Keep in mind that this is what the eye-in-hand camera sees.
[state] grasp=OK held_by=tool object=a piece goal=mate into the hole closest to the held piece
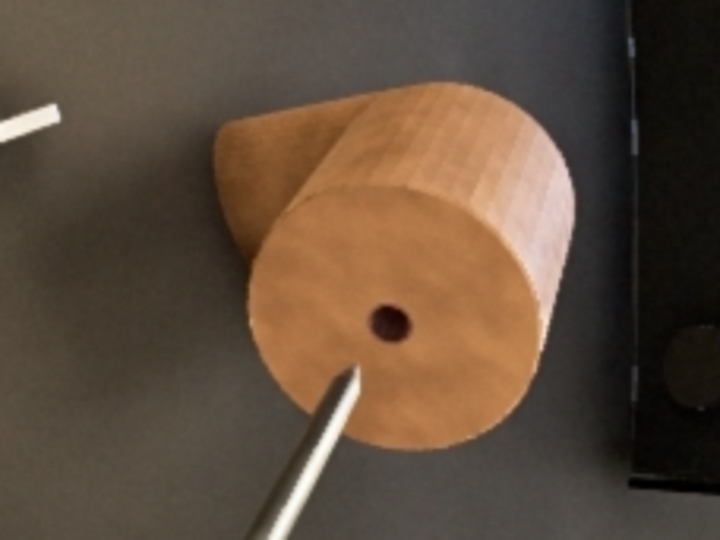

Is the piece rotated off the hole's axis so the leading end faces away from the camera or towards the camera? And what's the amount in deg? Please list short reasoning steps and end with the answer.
If it were straight, the piece would be seen about 34° from end-on
It's seen about 30° from end-on
Its rear end leans 34 - 30 = 4° towards the camera, so its leading end points away from the camera
Answer: 4° away
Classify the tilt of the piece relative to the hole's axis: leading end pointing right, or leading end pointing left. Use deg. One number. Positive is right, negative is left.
0
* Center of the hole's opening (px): x=390, y=324
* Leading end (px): x=355, y=367
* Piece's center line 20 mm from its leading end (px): x=316, y=441
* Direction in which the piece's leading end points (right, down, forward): [0.38, -0.41, 0.83]
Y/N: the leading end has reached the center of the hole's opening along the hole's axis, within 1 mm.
No
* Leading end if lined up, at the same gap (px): x=367, y=369
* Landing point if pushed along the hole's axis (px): x=378, y=322
